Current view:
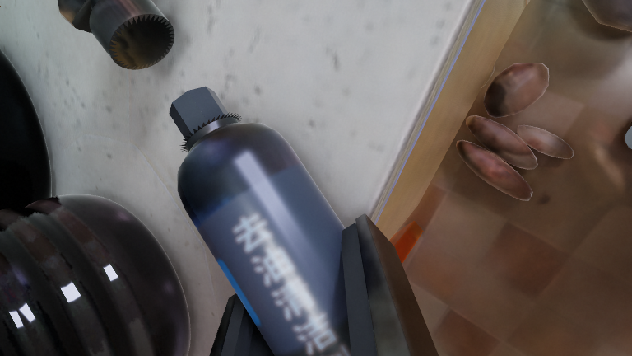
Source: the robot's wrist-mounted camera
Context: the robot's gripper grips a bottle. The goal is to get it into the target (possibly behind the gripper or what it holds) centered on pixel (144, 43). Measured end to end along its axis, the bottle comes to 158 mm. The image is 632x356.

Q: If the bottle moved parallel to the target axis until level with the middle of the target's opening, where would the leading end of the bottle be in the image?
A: (144,43)
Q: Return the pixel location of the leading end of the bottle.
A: (191,102)
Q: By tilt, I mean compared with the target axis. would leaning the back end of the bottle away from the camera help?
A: no
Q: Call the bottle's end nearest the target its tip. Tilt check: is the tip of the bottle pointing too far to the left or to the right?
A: right
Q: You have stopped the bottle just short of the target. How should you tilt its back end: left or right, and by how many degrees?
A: Right, 6°
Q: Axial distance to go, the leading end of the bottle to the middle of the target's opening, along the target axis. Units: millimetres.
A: 36.2 mm
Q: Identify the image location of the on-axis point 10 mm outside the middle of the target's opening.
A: (156,59)
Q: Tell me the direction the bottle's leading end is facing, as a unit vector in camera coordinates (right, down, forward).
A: [-0.55, -0.83, 0.08]
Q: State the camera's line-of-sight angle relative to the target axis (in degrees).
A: 49
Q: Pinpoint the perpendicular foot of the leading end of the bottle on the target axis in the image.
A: (191,102)
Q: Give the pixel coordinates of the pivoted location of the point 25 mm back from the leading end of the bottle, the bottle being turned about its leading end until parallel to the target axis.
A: (227,145)
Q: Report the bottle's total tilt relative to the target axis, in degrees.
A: 8
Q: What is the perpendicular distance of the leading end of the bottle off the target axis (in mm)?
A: 0.3
